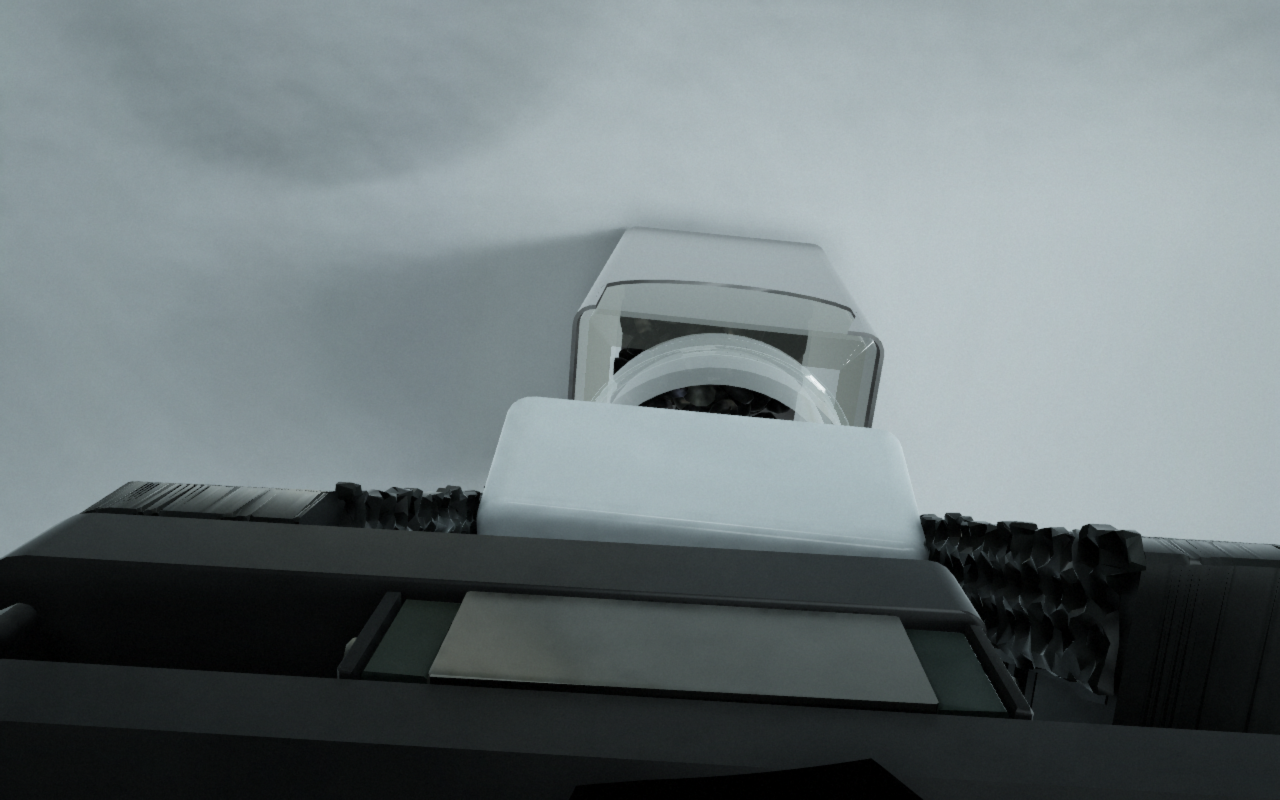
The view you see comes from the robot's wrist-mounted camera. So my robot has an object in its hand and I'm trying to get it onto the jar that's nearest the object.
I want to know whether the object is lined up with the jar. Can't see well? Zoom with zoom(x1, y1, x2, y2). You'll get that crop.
zoom(430, 230, 990, 790)
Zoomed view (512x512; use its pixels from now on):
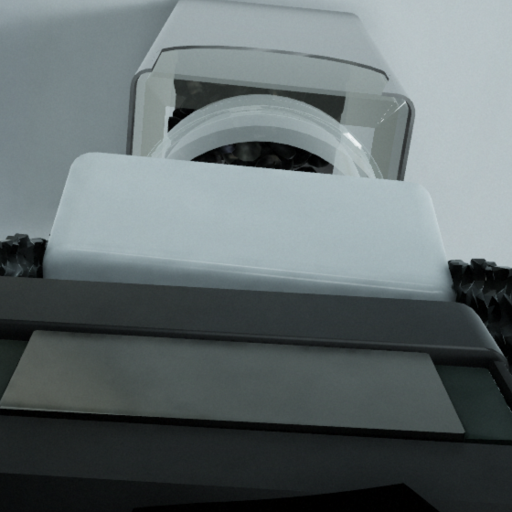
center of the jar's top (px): [257, 254]
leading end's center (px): [234, 298]
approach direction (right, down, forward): [0.08, -0.32, 0.94]
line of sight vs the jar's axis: 25°
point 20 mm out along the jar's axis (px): [257, 304]
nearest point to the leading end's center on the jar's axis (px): [257, 283]
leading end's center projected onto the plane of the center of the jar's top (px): [236, 268]
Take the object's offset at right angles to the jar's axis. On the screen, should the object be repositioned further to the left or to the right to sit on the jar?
It should be repositioned further to the right.
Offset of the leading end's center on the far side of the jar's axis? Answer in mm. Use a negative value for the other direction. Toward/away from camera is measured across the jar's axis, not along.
+3.1
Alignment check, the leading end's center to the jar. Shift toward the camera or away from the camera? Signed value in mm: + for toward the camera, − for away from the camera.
+3.1
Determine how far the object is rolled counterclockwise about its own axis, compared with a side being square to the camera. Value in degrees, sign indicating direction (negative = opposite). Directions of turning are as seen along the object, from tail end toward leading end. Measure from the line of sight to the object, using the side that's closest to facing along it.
-4
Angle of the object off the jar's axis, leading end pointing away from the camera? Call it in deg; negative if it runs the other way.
-17
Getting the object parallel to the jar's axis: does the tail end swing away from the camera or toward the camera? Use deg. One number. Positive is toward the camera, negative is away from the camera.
+17
